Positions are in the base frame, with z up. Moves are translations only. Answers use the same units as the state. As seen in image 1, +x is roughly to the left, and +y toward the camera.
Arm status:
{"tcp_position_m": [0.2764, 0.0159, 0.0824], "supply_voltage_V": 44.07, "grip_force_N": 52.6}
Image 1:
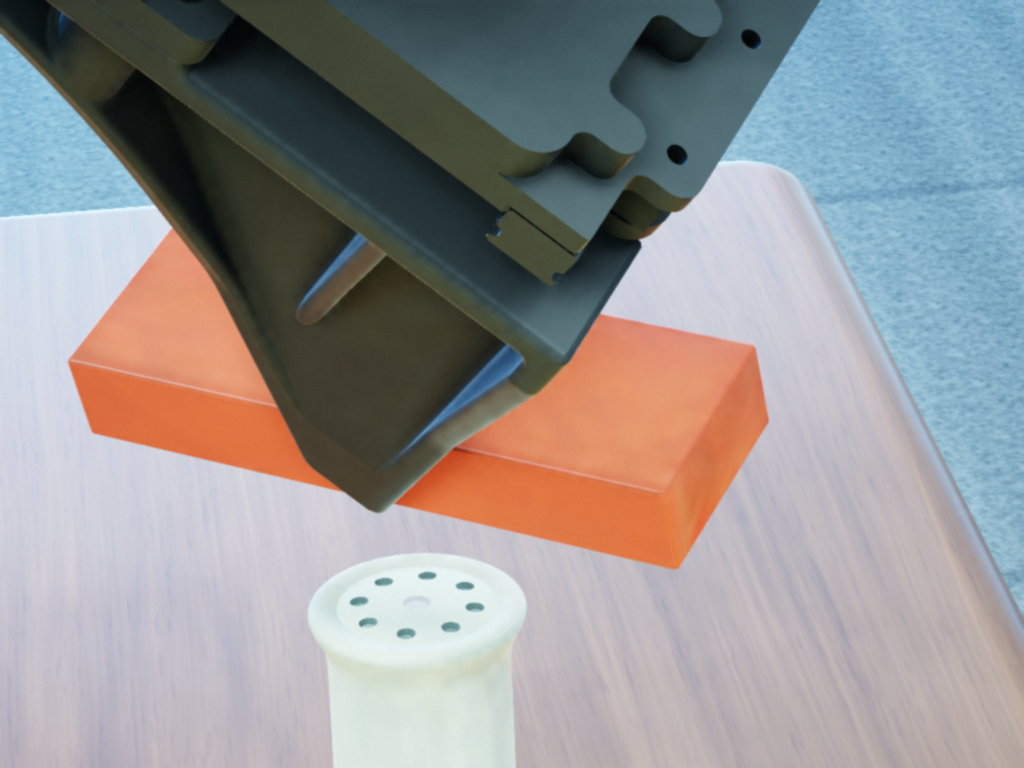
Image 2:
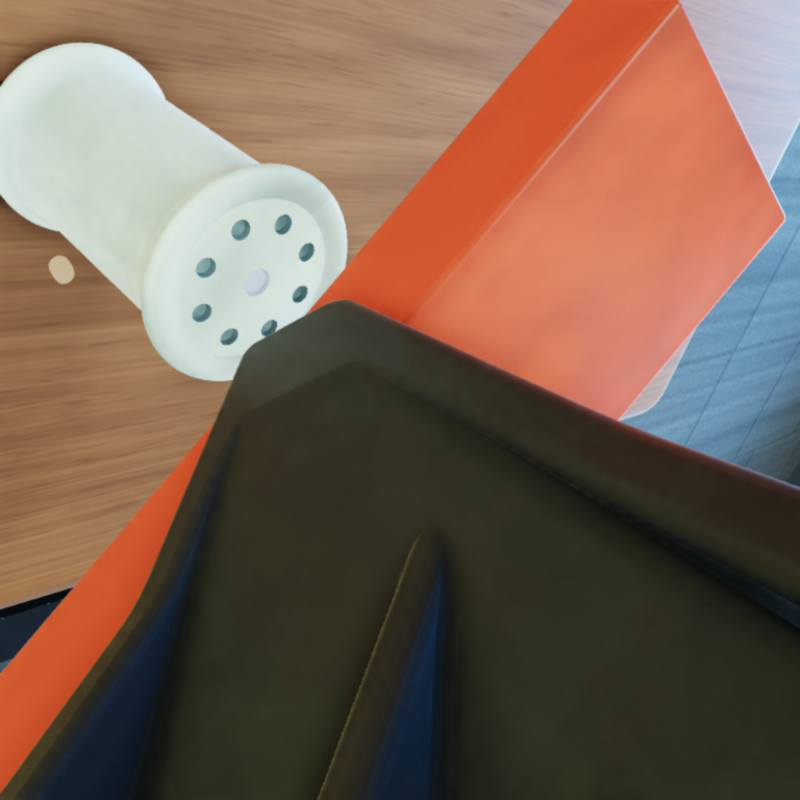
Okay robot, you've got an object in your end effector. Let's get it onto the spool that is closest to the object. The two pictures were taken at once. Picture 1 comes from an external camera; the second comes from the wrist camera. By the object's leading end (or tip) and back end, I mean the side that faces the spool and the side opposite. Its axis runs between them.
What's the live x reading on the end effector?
0.2764 m
